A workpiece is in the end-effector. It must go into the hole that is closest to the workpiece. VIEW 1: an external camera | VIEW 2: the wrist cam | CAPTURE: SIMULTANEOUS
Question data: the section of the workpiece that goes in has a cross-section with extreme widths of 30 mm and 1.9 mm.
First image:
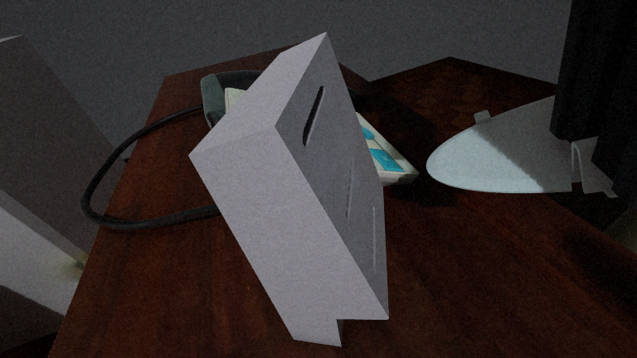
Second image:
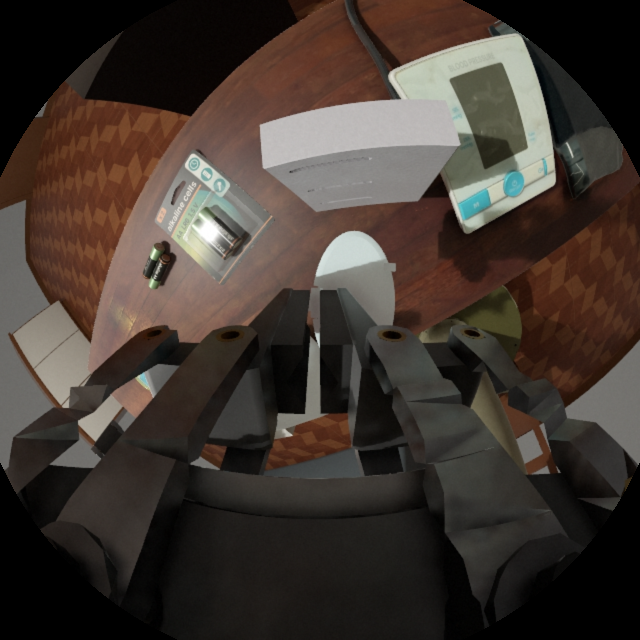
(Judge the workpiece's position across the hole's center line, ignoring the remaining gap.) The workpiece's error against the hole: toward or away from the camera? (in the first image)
Away
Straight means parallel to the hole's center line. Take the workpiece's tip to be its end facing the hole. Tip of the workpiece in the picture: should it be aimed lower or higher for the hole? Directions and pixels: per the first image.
higher
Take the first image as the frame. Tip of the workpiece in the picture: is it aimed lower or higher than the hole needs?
lower
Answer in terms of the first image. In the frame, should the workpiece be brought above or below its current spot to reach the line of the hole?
Below
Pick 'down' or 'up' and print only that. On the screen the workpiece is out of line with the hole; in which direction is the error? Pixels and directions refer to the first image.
up
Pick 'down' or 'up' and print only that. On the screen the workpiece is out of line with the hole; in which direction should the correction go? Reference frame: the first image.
down
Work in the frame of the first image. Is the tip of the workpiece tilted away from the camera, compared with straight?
Yes
